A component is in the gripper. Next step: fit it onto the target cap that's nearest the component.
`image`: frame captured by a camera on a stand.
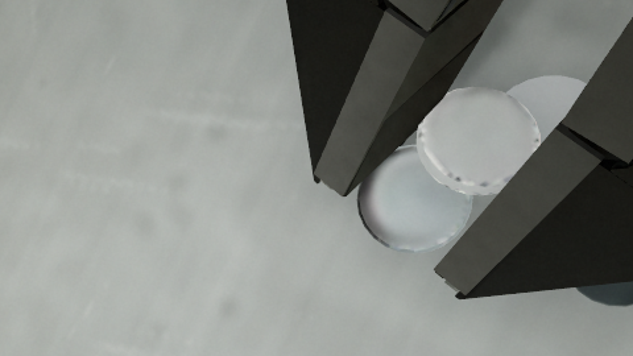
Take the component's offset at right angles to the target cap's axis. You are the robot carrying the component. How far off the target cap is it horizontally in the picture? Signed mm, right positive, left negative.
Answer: +10.2 mm
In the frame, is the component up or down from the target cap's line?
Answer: It's up from the line in the frame.
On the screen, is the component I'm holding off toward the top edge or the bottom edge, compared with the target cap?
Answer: top
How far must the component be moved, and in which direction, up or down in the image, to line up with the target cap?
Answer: 8.1 mm down
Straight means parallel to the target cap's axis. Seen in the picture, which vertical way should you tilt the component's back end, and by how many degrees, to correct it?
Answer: Down, 12.7°
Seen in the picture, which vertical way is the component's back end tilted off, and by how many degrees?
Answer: Up, 12.7°
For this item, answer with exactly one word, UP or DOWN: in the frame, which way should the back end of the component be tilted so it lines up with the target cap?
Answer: DOWN
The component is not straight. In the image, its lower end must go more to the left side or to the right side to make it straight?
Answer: right
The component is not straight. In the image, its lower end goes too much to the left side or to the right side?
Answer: left
